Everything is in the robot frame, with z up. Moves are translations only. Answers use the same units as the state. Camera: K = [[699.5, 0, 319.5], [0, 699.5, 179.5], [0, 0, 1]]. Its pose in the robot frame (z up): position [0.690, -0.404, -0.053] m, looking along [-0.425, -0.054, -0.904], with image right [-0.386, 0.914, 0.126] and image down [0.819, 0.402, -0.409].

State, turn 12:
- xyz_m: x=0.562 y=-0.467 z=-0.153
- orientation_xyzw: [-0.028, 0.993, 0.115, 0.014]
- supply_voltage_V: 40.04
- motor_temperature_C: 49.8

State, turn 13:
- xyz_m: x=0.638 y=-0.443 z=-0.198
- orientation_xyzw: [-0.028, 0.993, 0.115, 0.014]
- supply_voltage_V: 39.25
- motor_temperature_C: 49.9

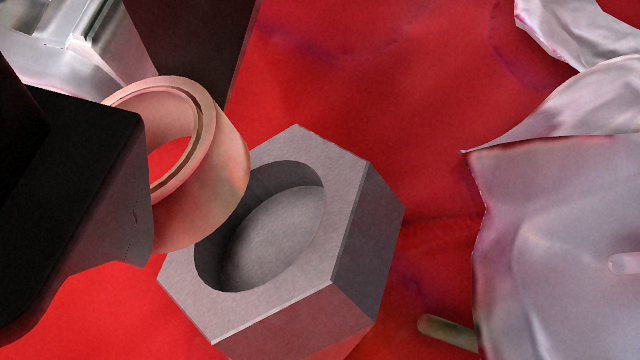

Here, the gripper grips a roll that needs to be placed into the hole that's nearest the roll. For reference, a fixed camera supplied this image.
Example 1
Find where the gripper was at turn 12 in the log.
x=0.562 y=-0.467 z=-0.153
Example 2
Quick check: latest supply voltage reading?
39.25 V
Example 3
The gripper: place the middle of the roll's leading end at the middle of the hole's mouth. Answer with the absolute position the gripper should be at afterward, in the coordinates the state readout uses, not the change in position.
x=0.636 y=-0.424 z=-0.206
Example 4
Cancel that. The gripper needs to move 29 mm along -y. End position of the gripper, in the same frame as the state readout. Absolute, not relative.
x=0.638 y=-0.472 z=-0.198
